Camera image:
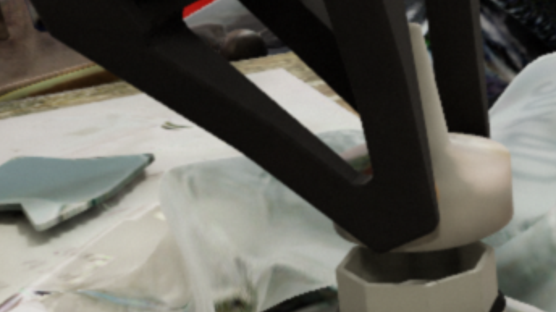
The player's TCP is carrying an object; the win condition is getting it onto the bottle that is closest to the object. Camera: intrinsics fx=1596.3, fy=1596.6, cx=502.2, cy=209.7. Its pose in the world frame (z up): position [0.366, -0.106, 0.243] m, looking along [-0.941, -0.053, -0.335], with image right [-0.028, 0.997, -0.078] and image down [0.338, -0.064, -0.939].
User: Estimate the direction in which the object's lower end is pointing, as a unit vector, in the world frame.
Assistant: [-0.02, -0.03, -1.00]

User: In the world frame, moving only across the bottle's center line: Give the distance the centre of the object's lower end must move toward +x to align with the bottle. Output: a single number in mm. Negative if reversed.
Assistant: +13.8

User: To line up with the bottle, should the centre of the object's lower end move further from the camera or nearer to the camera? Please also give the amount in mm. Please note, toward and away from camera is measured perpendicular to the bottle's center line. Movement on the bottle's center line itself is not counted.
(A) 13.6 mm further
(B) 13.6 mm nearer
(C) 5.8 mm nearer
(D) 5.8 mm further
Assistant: B

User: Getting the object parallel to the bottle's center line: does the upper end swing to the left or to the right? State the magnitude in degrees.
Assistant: left, 1.3°

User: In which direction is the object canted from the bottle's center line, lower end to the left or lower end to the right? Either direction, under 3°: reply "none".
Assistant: none

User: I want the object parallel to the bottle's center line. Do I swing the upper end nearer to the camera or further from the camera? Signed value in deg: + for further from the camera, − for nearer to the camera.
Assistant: +1.3

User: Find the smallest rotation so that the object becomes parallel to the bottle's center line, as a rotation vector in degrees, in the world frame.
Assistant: [1, -1, 0]
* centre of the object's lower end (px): [423, 220]
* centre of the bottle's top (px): [415, 257]
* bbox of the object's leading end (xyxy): [333, 188, 513, 254]
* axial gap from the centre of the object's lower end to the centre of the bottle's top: 2.8 mm
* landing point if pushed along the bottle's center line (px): [425, 233]
